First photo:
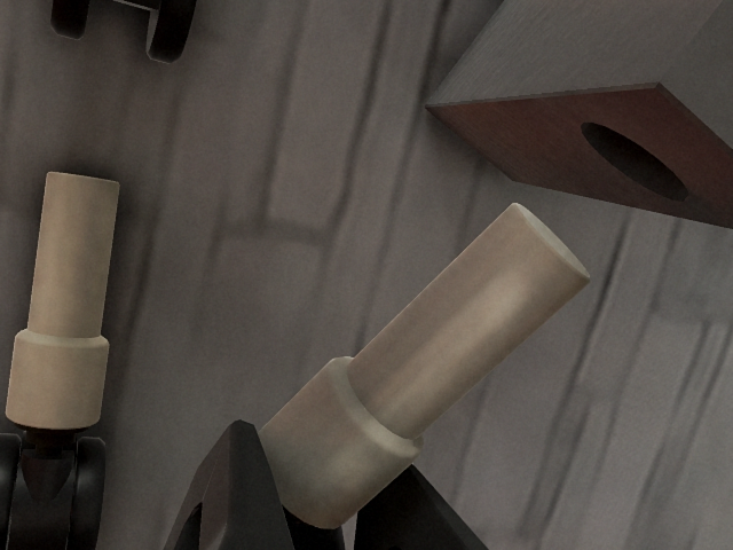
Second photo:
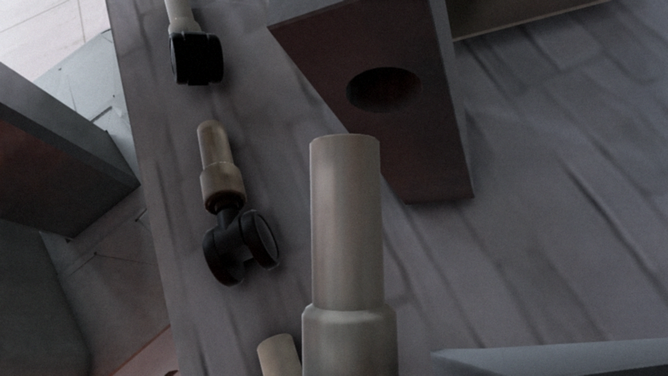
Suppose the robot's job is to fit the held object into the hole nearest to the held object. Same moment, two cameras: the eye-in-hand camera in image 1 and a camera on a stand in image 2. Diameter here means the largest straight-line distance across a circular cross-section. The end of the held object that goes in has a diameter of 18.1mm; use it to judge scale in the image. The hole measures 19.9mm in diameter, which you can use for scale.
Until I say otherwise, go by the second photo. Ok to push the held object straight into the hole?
Not yet. Swing the held object's rear end 15° closer to the camera, pivoting on its leading end. Shift the held object 9.6 mm right and 7.6 mm farther from the camera. Then push it straight in.
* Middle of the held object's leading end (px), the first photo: (553, 239)
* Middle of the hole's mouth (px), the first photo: (633, 162)
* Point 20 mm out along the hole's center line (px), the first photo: (553, 263)
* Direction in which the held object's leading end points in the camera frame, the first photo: [0.67, -0.68, -0.29]
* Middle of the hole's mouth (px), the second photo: (383, 92)
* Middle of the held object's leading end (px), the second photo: (344, 141)
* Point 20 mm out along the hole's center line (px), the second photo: (385, 161)
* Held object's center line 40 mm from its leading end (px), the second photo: (349, 323)
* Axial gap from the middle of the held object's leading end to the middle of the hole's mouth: 18.4 mm
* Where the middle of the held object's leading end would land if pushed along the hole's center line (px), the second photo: (345, 74)
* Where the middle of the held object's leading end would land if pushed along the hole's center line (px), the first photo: (634, 136)
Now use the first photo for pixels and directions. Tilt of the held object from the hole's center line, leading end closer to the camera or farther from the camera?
Closer
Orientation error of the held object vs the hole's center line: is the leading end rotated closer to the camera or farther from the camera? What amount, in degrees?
Closer, 12°
